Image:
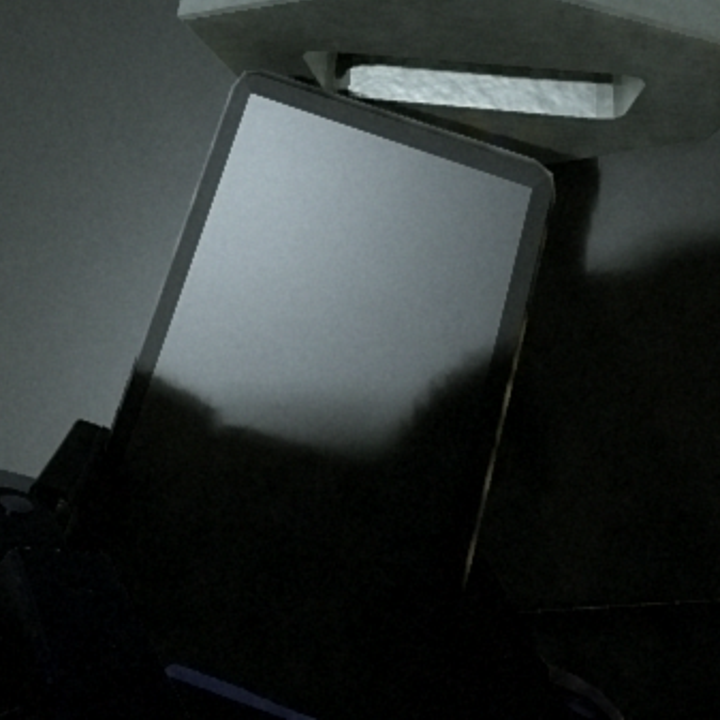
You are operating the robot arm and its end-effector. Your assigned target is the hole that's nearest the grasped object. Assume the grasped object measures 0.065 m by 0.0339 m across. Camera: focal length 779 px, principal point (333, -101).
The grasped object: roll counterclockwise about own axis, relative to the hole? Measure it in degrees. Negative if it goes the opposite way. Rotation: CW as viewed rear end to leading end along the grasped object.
-6

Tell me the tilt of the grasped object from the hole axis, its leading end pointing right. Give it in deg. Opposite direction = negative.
+12

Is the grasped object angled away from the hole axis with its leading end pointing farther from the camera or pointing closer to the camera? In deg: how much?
9 degrees closer

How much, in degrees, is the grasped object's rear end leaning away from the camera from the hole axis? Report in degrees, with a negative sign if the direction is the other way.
+9
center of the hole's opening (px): (467, 86)
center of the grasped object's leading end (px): (395, 116)
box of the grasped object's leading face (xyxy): [243, 62, 557, 166]
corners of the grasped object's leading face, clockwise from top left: (243, 62), (557, 166), (531, 164), (269, 77)
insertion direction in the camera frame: [0.13, -0.88, 0.46]
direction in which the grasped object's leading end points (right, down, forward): [0.31, -0.91, 0.27]
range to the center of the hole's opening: 17.1 cm
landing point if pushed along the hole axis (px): (399, 79)
